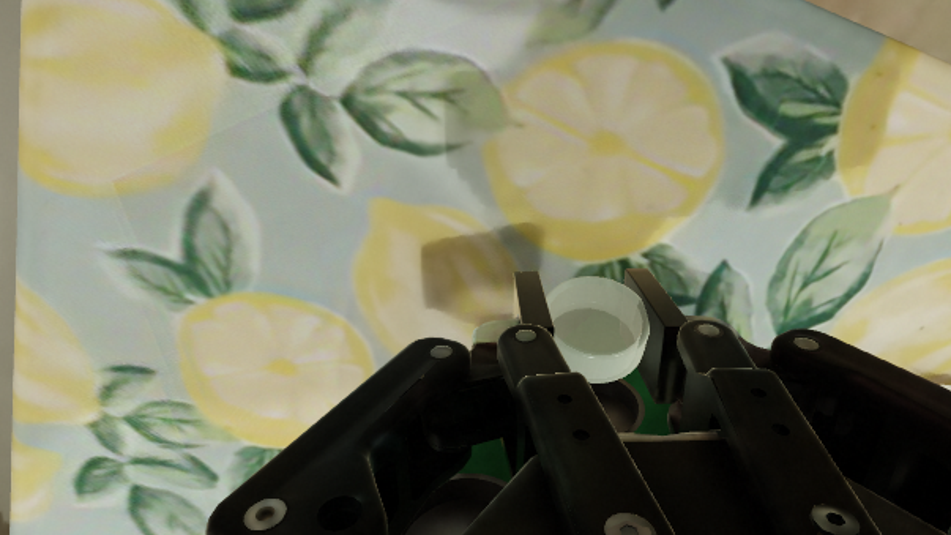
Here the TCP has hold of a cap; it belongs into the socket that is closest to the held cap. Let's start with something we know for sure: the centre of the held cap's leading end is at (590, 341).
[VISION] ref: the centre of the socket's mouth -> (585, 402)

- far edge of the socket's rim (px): (587, 371)
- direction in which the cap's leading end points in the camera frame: [0.00, 0.71, 0.70]
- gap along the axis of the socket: 23 mm
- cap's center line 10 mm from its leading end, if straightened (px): (592, 309)
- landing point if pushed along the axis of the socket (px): (586, 409)
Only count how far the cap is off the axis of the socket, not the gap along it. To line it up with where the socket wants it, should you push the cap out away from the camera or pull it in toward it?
Push out
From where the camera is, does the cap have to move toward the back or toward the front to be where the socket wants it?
back
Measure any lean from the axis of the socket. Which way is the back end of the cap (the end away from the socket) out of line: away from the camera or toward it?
Toward it
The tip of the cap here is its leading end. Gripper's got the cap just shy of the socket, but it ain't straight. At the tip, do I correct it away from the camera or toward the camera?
Toward
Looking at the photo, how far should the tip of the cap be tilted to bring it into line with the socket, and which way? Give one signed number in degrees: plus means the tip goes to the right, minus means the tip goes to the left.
4.3°
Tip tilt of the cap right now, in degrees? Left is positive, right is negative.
+4.3°
